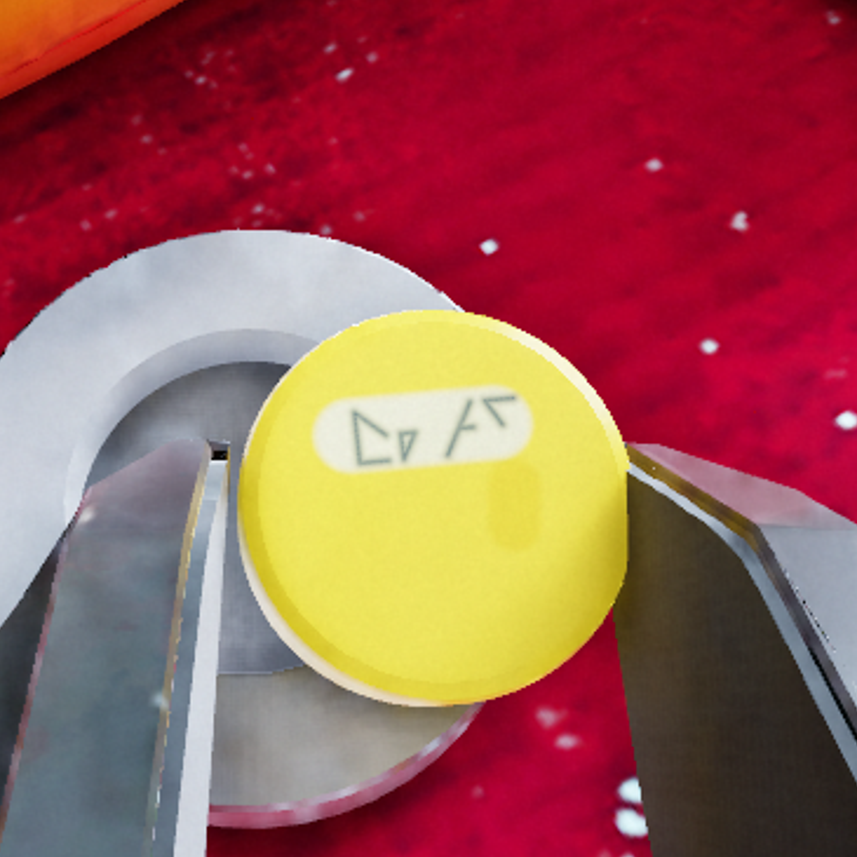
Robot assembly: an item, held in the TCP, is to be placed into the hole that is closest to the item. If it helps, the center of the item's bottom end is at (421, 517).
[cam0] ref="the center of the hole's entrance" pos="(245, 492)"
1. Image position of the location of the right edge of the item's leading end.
(604, 525)
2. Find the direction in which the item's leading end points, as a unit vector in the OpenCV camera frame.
[0.00, 0.22, 0.97]
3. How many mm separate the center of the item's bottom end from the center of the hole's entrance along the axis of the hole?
2.9 mm
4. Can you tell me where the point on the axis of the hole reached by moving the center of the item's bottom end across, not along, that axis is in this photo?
(243, 481)
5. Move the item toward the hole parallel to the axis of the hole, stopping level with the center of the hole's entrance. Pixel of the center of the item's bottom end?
(418, 527)
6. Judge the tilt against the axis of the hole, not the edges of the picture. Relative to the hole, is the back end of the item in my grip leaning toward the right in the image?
Yes
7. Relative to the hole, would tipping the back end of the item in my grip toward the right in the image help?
No
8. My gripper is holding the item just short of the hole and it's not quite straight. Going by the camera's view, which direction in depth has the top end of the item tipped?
Toward the camera
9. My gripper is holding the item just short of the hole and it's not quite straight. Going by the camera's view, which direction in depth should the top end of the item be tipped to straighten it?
Away from the camera
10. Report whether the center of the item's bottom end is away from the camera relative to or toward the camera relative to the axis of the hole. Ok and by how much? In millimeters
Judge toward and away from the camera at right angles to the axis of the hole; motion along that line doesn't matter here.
Toward, 2.7 mm
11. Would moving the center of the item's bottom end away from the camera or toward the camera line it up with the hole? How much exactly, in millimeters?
Away, 2.7 mm
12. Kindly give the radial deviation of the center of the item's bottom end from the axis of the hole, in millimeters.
15.5 mm
